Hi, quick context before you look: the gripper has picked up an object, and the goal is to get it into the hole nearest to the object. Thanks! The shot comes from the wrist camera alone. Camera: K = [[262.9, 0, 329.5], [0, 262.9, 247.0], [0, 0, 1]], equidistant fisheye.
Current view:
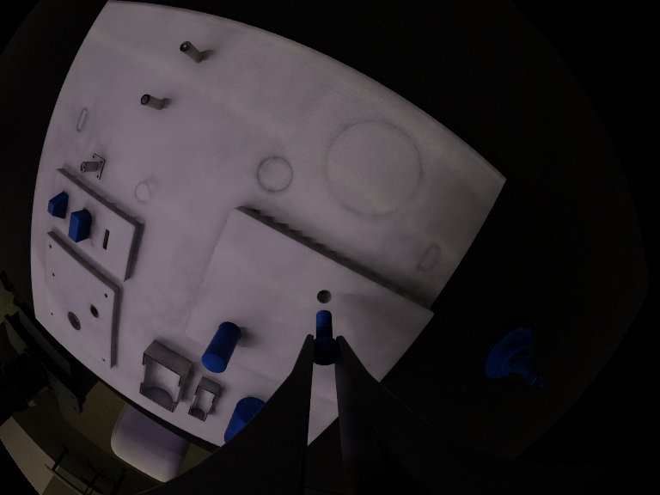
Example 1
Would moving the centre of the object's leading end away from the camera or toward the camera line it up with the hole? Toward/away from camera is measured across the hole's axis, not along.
away

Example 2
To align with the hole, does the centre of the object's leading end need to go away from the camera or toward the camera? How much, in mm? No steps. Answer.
away, 3.4 mm

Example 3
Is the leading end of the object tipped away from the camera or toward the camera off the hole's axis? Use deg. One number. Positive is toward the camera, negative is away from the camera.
15

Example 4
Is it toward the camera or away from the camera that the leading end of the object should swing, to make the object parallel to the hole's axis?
away
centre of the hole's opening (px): (324, 296)
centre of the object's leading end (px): (323, 314)
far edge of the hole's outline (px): (324, 303)
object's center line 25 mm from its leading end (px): (324, 352)
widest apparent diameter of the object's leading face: 16 px
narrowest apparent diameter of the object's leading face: 11 px
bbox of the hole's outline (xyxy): [317, 290, 331, 303]
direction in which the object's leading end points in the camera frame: [-0.02, -0.50, 0.86]
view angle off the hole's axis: 26 deg
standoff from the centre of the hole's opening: 28.2 mm
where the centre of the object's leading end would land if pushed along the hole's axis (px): (323, 292)
